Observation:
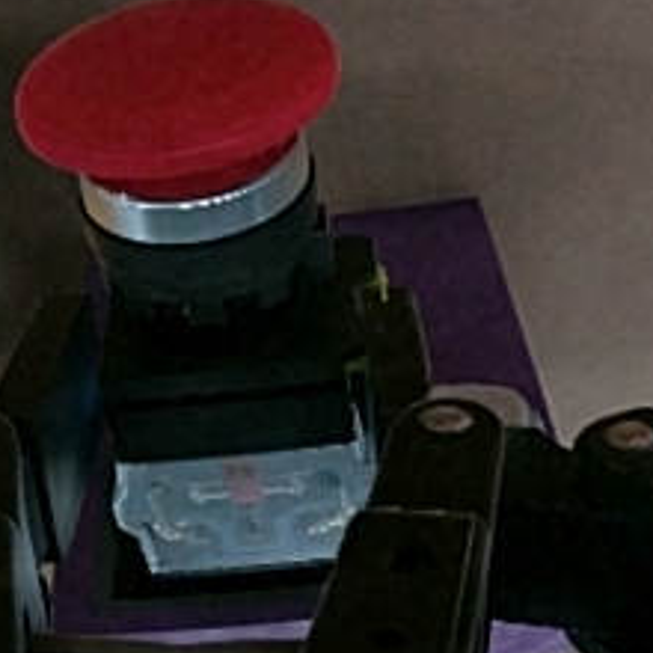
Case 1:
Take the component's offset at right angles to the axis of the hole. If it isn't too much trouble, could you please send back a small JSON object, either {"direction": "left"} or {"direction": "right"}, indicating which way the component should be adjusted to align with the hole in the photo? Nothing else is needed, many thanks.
{"direction": "left"}
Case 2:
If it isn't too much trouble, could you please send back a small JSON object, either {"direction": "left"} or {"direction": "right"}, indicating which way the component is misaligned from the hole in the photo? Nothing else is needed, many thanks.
{"direction": "right"}
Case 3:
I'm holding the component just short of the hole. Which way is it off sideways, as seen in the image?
Right.
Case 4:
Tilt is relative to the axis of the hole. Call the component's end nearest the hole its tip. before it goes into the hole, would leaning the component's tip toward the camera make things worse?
yes
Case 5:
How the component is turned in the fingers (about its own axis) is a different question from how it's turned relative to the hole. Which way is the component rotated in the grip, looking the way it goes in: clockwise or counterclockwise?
counterclockwise
